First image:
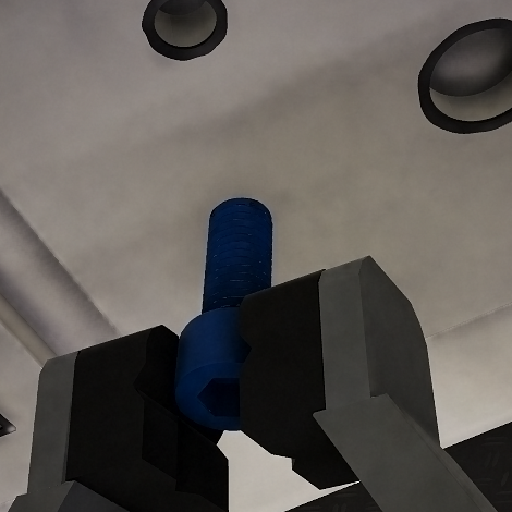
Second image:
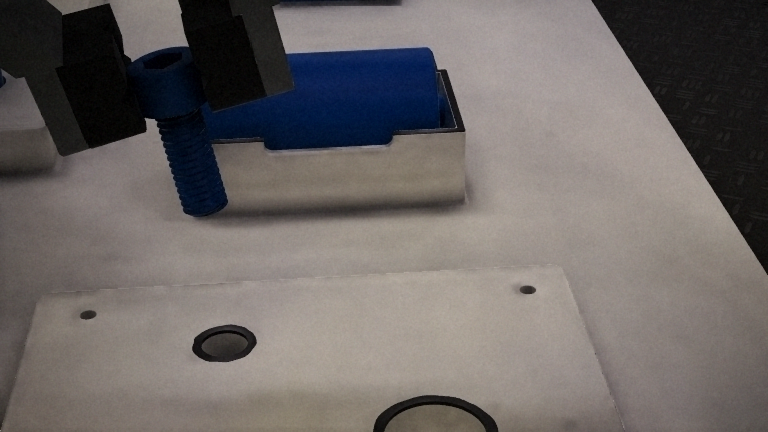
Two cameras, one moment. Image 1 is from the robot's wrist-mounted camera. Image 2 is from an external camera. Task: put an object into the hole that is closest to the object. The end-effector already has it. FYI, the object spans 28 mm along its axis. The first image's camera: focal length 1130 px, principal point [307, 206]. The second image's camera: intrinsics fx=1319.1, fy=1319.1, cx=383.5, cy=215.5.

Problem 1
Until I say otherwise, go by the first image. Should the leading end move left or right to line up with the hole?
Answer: Left

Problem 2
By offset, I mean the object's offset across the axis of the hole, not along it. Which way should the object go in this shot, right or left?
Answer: It should go left.

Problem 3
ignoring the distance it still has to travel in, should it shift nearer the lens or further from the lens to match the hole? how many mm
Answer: nearer the lens, 9 mm

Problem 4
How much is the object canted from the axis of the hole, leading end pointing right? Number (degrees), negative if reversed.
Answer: 10

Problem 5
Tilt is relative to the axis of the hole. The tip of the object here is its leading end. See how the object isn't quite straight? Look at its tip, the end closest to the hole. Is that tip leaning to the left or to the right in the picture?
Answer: Right

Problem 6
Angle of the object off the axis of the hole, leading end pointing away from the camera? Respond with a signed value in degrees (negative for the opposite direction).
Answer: -1
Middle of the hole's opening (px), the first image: [185, 22]
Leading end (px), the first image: [241, 220]
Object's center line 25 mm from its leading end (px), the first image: [232, 376]
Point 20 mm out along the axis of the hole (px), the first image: [201, 102]
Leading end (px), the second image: [205, 206]
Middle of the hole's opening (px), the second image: [224, 343]
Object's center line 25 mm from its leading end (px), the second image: [167, 77]
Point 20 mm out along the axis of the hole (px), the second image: [216, 254]
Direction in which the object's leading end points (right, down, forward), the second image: [0.20, 0.87, 0.46]
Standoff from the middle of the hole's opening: 35 mm
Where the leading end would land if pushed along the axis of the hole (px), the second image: [221, 369]
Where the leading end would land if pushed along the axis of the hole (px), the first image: [209, 68]

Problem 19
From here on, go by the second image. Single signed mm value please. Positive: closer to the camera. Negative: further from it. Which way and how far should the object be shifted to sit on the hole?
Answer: -9

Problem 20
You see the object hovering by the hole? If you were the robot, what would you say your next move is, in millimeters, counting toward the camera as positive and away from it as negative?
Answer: -9 mm
